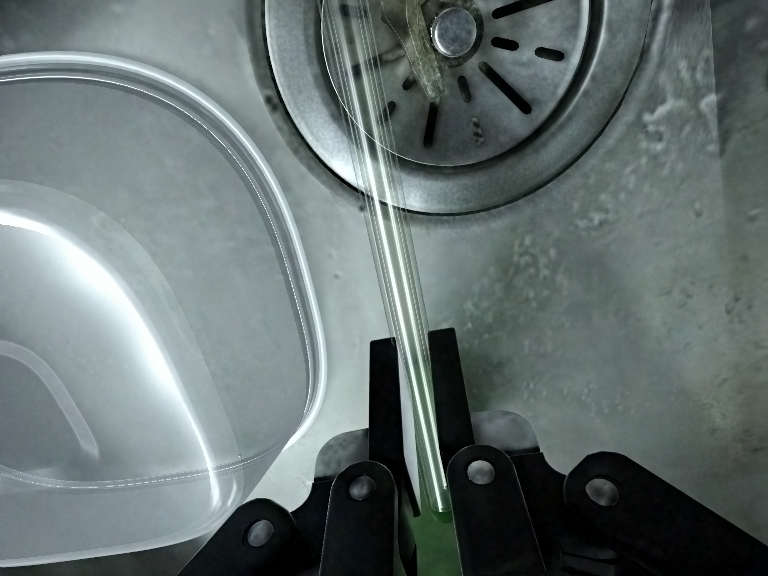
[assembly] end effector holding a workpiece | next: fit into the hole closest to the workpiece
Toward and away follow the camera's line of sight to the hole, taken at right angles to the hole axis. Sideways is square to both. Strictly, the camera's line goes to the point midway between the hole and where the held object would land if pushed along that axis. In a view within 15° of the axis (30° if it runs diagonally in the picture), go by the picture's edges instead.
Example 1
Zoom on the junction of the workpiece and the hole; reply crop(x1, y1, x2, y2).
crop(350, 396, 530, 576)
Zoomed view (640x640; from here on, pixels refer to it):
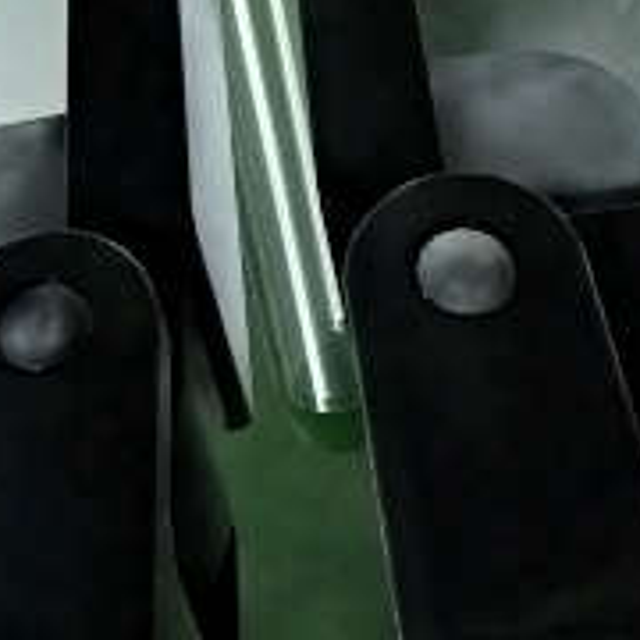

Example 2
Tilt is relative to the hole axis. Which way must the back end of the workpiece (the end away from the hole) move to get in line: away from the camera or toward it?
Toward it

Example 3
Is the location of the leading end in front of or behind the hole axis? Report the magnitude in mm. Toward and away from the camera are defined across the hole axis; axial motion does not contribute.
1 mm behind

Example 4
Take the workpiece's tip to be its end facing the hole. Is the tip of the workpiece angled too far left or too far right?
Too far left

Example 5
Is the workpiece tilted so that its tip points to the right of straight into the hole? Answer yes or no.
no

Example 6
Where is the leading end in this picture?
(331, 366)

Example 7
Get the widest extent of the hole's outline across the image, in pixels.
132

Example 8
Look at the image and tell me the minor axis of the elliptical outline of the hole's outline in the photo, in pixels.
108

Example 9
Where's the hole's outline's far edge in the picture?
(320, 347)

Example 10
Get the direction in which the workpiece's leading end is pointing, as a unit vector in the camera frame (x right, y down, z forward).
[0.20, 0.92, 0.34]

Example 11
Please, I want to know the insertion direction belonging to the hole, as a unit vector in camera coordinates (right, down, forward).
[0.44, 0.78, 0.44]

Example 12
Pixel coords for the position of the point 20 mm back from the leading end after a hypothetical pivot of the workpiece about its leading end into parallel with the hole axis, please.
(228, 208)

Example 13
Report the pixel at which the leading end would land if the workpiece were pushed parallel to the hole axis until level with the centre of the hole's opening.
(345, 387)
